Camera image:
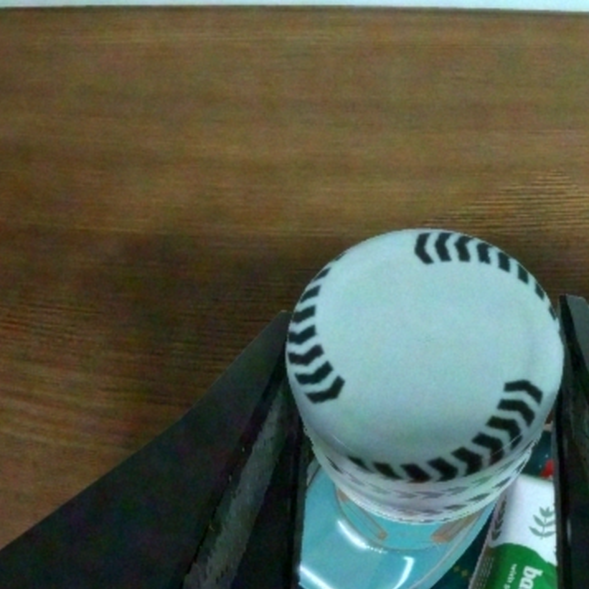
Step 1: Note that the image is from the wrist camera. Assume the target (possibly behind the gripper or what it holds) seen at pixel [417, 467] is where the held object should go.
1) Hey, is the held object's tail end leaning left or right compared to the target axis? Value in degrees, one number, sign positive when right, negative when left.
-4

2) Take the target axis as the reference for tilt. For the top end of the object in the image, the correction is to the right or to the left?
right

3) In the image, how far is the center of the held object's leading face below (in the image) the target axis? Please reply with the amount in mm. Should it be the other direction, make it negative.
-6

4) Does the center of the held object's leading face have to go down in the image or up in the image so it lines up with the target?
Down

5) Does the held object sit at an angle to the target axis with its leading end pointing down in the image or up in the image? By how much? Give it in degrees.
6° down

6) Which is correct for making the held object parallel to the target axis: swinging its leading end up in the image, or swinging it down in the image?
Up
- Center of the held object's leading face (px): (421, 423)
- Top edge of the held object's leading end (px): (422, 328)

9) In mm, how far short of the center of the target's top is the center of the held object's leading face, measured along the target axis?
Hard to tell when looking along the axis: about 3 to 15 mm. A look from the side would settle it.
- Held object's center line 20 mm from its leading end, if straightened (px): (434, 397)
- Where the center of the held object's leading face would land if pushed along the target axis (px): (418, 429)
